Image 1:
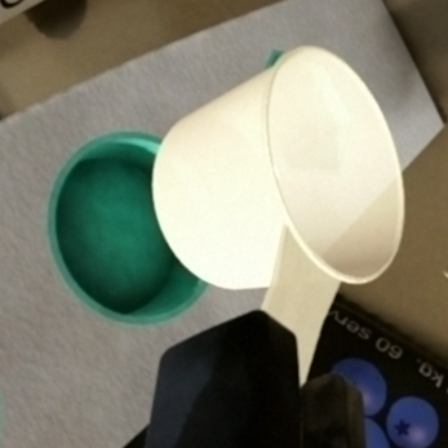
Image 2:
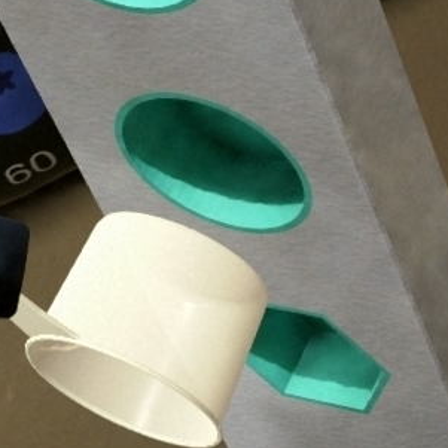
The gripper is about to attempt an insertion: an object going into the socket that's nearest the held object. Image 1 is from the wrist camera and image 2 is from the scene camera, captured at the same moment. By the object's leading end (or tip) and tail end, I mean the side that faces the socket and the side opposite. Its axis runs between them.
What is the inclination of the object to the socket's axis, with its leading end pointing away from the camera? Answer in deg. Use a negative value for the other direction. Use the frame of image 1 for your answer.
-9
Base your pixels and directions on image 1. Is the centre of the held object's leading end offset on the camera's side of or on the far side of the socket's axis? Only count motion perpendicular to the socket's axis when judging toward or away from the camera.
far side
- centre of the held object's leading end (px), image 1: (221, 199)
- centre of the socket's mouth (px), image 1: (141, 225)
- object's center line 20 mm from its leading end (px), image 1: (284, 180)
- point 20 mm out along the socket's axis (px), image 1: (180, 213)
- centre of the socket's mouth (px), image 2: (211, 164)
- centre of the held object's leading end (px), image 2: (184, 258)
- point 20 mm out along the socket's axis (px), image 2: (176, 229)
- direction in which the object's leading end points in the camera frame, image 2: [0.43, -0.82, 0.39]
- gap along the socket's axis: 18.9 mm
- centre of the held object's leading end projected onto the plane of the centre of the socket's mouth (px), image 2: (216, 197)
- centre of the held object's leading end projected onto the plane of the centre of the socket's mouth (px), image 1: (182, 212)
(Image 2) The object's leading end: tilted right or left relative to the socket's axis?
left
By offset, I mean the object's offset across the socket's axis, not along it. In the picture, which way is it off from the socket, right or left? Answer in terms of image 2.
right
